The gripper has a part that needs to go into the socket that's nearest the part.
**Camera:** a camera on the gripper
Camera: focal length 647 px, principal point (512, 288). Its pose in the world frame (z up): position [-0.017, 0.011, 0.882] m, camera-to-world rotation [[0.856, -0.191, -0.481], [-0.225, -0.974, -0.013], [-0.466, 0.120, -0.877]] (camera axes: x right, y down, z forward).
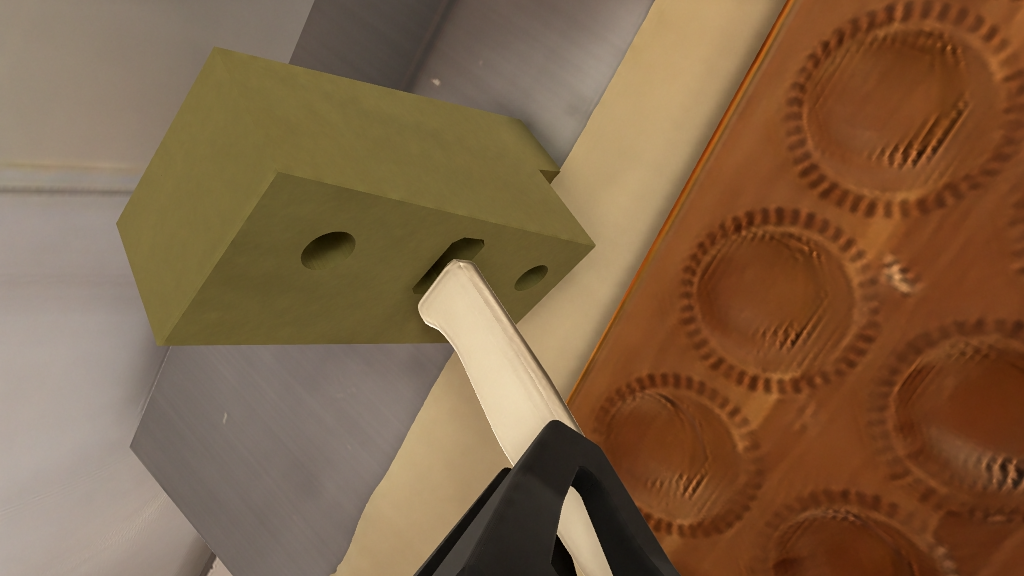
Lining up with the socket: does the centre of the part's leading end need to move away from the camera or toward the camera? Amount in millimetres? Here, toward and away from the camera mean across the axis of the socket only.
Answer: Toward, 1.8 mm
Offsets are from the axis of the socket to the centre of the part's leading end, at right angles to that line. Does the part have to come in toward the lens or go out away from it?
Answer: in
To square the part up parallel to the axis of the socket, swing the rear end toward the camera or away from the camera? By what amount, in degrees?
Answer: Away, 6°
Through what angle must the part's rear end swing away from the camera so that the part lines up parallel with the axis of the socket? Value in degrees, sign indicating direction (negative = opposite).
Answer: 6
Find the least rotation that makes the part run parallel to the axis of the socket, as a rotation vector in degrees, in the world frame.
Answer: [5, 2, -3]
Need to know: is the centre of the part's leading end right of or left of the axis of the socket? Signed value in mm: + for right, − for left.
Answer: -3.4
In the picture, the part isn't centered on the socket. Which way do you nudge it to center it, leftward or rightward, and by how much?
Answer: Rightward, 3.4 mm
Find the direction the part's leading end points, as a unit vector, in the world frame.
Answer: [-0.52, 0.79, -0.32]
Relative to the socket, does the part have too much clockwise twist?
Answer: No.
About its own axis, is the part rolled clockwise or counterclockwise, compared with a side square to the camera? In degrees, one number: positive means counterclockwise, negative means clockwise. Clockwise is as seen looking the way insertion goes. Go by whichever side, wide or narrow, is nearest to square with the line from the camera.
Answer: 35
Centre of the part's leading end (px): (443, 281)
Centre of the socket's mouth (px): (448, 267)
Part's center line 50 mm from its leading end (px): (528, 426)
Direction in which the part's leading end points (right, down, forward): [-0.47, -0.71, 0.52]
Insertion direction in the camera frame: [-0.50, -0.76, 0.42]
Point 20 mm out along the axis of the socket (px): (482, 322)
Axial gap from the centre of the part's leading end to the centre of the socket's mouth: 2.0 mm
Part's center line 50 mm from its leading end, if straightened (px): (533, 430)
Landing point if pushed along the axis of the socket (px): (439, 276)
